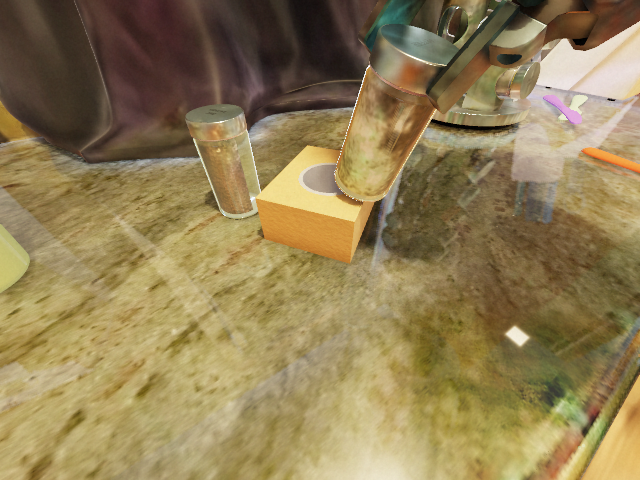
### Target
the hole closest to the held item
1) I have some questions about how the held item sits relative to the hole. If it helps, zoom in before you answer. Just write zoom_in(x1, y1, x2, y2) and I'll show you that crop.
zoom_in(160, 20, 470, 330)
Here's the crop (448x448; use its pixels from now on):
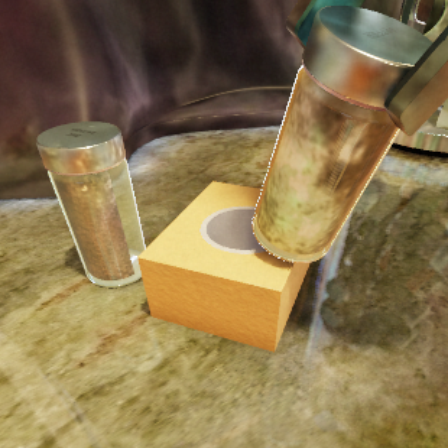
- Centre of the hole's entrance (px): [245, 227]
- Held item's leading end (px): [290, 234]
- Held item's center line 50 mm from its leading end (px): [328, 149]
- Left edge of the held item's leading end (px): [251, 226]
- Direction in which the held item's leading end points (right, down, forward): [-0.19, 0.53, 0.83]
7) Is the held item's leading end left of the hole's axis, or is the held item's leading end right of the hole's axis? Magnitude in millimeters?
Right, 25.6 mm
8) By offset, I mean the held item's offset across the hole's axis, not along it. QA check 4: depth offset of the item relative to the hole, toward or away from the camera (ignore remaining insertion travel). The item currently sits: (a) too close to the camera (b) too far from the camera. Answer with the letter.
a
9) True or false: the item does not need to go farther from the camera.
False
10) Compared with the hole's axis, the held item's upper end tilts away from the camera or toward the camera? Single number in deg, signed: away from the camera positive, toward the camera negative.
-11
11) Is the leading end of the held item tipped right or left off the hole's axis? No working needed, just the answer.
Left
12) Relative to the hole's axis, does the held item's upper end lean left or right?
Right
